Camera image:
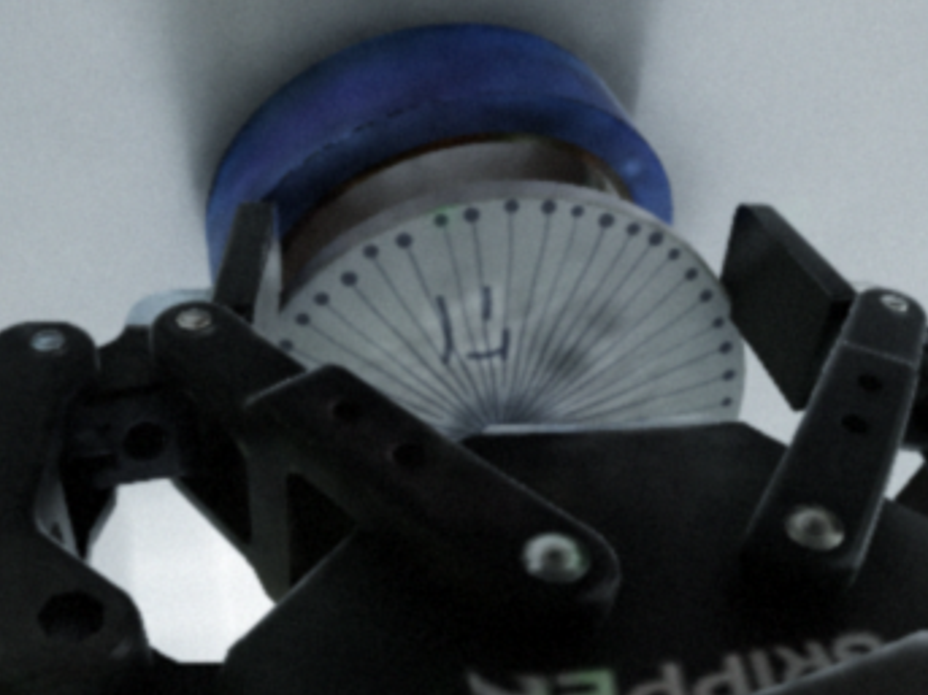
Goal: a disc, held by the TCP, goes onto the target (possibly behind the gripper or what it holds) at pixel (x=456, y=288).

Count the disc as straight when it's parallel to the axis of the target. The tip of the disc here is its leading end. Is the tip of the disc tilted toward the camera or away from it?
away
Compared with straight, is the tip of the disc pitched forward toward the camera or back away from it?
The tip is pitched back away from the camera.
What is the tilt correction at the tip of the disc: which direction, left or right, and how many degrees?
Left, 4°
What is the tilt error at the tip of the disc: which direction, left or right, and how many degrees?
Right, 4°
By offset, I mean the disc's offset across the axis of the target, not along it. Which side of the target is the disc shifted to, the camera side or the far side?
The far side, 16.1 mm.
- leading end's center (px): (494, 411)
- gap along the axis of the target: 2.08 cm
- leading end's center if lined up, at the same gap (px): (486, 367)
